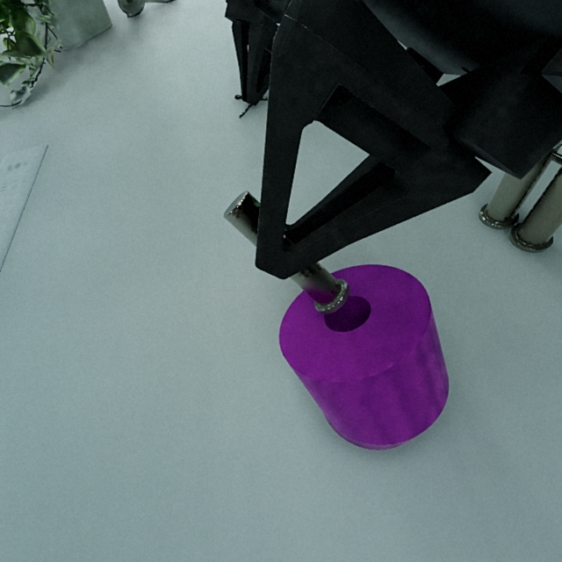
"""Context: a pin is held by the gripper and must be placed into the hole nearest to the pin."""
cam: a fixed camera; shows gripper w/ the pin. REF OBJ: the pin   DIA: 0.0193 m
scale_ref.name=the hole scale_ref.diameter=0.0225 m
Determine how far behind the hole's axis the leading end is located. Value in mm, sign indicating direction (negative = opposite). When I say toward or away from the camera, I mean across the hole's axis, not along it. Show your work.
Leading end at (333, 298), hole at (346, 313)
Gap along the axis ≈ 4.8 mm
Pushed straight in, it lands at (337, 305)
Its miss has a component of 11.3 px away from the viewer
Scale that way ≈ 1.42 px/mm
Offset = 11.3 / 1.42 = 8.0 mm
Answer: 8.0
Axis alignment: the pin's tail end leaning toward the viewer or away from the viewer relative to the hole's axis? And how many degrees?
away, 4 degrees
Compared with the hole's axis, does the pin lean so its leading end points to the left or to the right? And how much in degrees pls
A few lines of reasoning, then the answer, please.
Leading end at (333, 298)
50 mm back along its center line: (260, 228)
If it were straight, that would be at (291, 209)
The difference has a component of 36.1 px to the left
At about 2.47 px/mm, that's 36.1 / 2.47 = 14.6 mm
Its tail end leans asin(14.6 / 50) = 17° that way, so its leading end points to the right
Answer: right, 17 degrees
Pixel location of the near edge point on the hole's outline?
(354, 329)
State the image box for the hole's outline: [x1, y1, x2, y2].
[324, 296, 371, 332]
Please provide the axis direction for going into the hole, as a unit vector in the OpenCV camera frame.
[0.43, 0.73, 0.53]
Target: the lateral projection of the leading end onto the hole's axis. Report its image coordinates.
(343, 306)
